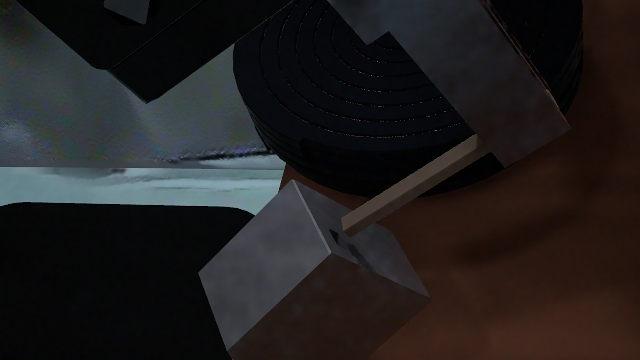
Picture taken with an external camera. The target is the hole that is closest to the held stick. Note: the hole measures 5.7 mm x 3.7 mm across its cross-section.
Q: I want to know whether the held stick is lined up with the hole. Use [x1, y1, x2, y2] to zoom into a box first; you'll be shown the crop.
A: [280, 130, 430, 280]
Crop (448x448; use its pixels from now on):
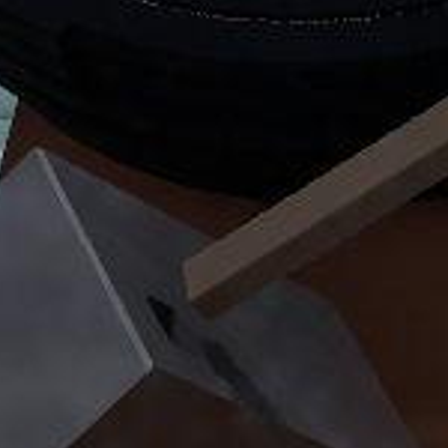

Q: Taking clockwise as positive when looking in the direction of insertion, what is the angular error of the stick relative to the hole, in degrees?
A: 13°

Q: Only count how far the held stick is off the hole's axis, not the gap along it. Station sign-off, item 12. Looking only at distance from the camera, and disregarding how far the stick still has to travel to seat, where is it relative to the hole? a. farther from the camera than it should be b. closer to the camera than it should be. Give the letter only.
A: a

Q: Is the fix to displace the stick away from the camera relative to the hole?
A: No

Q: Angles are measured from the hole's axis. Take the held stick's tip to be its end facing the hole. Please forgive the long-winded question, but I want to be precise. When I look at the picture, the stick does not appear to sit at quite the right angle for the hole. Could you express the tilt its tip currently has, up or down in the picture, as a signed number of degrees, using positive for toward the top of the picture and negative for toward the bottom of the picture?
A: +11°
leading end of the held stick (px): (196, 292)
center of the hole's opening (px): (172, 326)
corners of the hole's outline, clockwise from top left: (144, 293), (173, 308), (200, 358), (171, 344)
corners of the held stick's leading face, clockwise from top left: (181, 261), (203, 281), (211, 324), (189, 304)
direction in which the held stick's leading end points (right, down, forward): [-0.79, 0.51, 0.34]
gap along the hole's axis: 0.0022 m
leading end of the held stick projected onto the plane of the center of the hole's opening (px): (177, 310)
